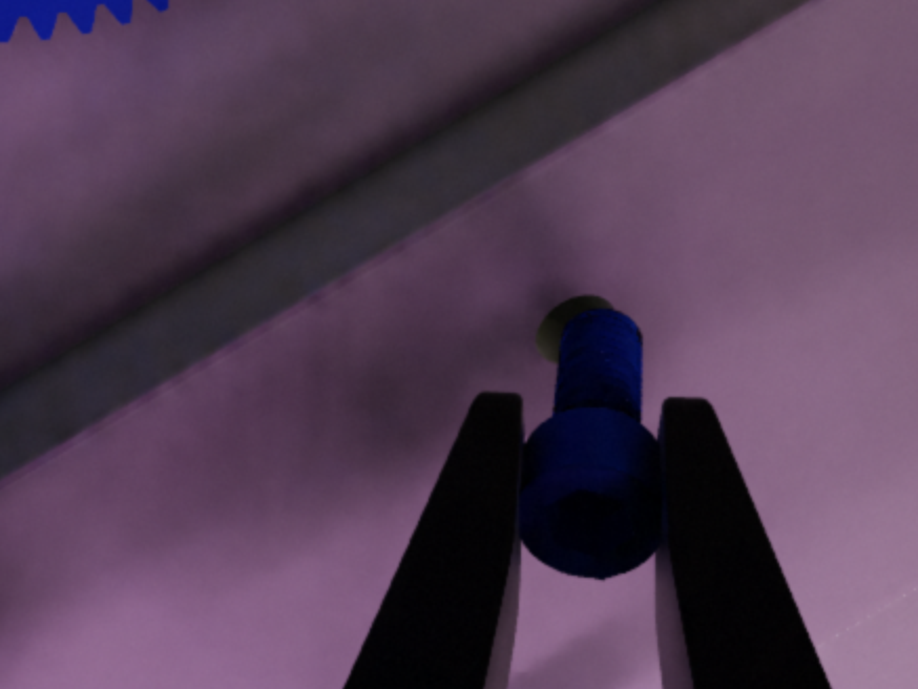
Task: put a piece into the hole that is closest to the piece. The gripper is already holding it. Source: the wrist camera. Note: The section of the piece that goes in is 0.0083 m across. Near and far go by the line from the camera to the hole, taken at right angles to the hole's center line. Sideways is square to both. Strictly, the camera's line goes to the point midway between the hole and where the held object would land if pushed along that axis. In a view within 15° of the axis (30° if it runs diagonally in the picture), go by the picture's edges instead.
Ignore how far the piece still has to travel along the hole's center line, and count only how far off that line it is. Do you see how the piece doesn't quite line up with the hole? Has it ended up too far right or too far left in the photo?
It's ended up too far right.
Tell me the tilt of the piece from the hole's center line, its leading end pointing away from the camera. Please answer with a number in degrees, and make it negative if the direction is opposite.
19
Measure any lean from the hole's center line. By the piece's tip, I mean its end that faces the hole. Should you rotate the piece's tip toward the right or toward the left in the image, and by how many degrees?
Toward the left, 20°
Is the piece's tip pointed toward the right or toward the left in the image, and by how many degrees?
Toward the right, 20°
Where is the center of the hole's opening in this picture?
[576, 330]
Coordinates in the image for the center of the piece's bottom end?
[601, 339]
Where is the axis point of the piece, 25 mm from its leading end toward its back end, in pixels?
[587, 501]
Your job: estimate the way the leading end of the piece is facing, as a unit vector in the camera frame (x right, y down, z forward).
[0.13, -0.49, 0.86]
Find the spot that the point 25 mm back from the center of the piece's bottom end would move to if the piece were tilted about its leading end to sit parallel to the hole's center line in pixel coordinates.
[715, 514]
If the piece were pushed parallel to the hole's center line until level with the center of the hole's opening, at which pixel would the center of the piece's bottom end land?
[579, 305]
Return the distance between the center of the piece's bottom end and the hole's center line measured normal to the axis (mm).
3 mm
